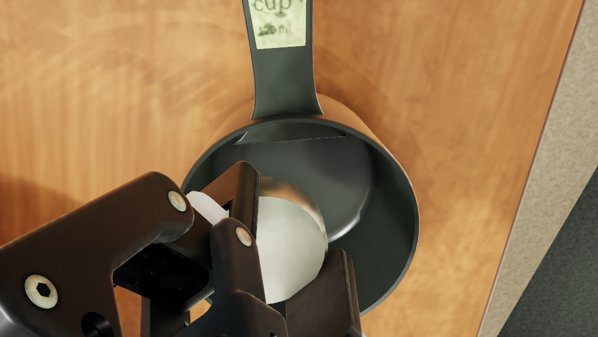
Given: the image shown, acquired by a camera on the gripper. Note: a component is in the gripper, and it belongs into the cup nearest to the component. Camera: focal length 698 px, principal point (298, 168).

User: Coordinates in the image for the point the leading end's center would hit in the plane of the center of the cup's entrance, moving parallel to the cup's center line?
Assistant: (261, 198)

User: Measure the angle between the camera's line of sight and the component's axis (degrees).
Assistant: 31 deg

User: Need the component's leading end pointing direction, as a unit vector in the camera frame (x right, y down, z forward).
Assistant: [-0.08, -0.43, 0.90]

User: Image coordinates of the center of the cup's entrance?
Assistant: (297, 236)

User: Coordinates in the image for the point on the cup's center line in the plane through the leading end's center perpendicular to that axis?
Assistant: (298, 273)

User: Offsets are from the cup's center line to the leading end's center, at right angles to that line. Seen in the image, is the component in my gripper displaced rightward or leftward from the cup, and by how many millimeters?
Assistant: Leftward, 11 mm

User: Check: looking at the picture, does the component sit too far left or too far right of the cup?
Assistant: Too far left

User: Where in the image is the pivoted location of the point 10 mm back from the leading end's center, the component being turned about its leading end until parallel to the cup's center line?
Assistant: (260, 255)

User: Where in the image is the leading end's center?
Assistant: (261, 233)

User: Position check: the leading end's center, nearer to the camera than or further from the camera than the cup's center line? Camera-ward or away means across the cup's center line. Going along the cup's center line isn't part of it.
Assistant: nearer

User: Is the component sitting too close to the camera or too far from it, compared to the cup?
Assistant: Too close

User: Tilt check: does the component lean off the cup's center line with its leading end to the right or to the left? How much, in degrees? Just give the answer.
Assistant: left, 3 deg

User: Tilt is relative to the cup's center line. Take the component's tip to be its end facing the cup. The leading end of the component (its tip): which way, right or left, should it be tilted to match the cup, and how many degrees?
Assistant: Right, 3°

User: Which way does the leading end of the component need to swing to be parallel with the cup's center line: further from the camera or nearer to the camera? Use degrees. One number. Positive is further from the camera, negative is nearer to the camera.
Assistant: -7

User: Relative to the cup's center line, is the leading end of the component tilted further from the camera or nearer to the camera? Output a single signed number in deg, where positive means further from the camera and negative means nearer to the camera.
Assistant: 7
